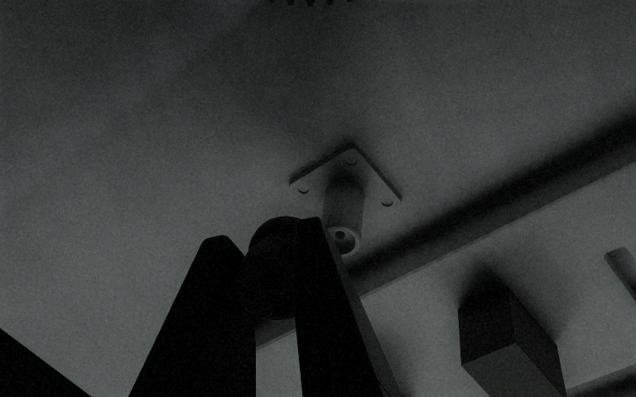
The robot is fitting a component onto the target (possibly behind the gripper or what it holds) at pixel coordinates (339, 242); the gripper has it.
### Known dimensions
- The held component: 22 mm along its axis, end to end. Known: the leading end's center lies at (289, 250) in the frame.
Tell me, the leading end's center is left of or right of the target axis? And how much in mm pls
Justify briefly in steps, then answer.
Leading end at (289, 250), target at (339, 242)
Gap along the axis ≈ 2.4 mm
Pushed straight on, it lands at (290, 242)
Its miss has a component of 47.3 px left
Scale that way ≈ 5.21 px/mm
Offset = 47.3 / 5.21 = 9.1 mm
Answer: 9.1 mm left
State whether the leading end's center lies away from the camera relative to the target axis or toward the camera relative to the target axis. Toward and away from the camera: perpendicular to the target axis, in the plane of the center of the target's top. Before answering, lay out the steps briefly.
Leading end at (289, 250), target at (339, 242)
Gap along the axis ≈ 2.4 mm
Pushed straight on, it lands at (290, 242)
Its miss has a component of 8.5 px away from the camera
Scale that way ≈ 3.98 px/mm
Offset = 8.5 / 3.98 = 2.1 mm
Answer: away
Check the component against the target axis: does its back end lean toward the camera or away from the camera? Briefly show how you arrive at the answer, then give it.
If it were straight, the component would be seen about 41° from end-on
It's seen about 28° from end-on
Its back end leans 41 - 28 = 13° toward the camera, so its leading end points away from the camera
Answer: toward
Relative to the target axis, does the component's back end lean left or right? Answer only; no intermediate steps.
left
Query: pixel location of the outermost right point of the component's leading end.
(327, 258)
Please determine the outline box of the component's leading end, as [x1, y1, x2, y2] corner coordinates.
[251, 215, 327, 284]
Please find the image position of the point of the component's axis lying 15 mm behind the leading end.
(271, 288)
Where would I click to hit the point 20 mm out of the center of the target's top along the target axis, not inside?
(329, 317)
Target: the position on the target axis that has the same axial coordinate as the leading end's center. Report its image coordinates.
(338, 250)
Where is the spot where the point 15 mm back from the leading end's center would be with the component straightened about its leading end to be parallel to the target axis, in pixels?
(277, 306)
